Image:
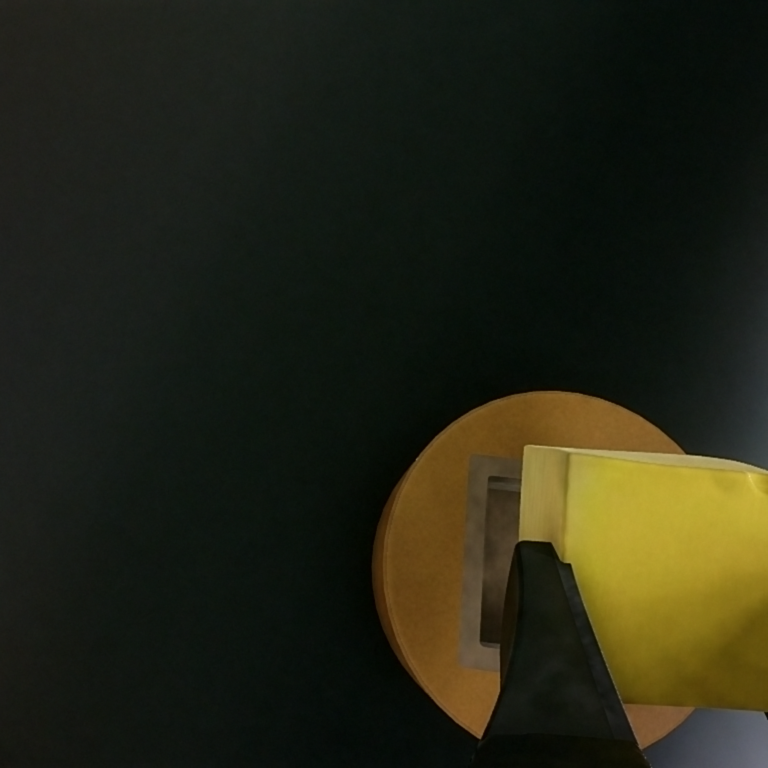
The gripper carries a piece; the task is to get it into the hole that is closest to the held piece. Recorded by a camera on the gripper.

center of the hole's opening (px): (564, 566)
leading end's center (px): (609, 542)
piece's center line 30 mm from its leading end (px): (668, 580)
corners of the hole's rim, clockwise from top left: (486, 475), (642, 489), (644, 661), (479, 648)
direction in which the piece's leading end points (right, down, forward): [0.01, 0.03, 1.00]
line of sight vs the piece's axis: 18.7°
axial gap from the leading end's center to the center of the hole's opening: 29.4 mm
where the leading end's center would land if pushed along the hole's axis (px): (560, 548)
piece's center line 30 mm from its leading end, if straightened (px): (685, 532)
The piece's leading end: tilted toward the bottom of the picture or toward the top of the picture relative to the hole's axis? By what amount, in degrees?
up, 12.6°
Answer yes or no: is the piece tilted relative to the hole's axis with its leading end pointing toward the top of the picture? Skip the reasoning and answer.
yes
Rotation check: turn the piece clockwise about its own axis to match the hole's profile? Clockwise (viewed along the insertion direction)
yes
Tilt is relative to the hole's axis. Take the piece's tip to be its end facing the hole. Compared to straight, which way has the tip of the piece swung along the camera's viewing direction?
Away from the camera
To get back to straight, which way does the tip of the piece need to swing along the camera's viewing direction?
Toward the camera
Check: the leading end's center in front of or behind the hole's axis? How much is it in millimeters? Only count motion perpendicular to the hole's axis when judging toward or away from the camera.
in front, 0.3 mm
